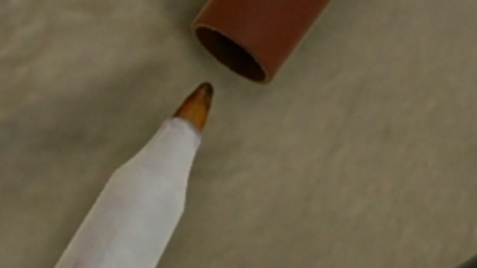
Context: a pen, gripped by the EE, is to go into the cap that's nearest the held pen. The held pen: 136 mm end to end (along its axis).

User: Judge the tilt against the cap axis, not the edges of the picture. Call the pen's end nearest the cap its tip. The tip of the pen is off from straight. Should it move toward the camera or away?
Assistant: toward
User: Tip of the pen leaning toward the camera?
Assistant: No
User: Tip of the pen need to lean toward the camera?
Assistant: Yes
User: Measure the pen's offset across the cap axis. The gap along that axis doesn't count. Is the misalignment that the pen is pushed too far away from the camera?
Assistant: Yes
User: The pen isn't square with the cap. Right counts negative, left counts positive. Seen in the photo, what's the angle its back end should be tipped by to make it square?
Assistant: 5.9°
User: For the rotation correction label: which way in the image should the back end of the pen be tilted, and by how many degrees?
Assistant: Left, 5.9°
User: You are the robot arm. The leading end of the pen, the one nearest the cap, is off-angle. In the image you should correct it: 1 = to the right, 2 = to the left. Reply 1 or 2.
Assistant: 1
